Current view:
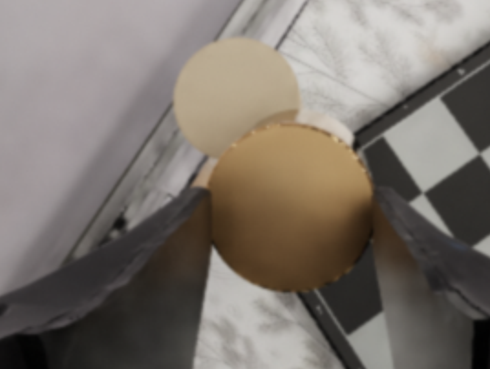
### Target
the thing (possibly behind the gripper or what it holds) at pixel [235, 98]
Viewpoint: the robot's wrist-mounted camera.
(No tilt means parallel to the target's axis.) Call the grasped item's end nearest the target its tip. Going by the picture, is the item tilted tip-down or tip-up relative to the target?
tip-up

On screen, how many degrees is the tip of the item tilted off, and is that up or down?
13.6°, up

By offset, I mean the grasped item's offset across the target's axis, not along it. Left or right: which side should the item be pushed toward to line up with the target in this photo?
left

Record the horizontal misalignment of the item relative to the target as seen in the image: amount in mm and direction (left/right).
22.2 mm right

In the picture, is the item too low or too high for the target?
It's too low in the picture.

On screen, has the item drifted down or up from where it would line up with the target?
Down

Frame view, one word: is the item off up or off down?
down
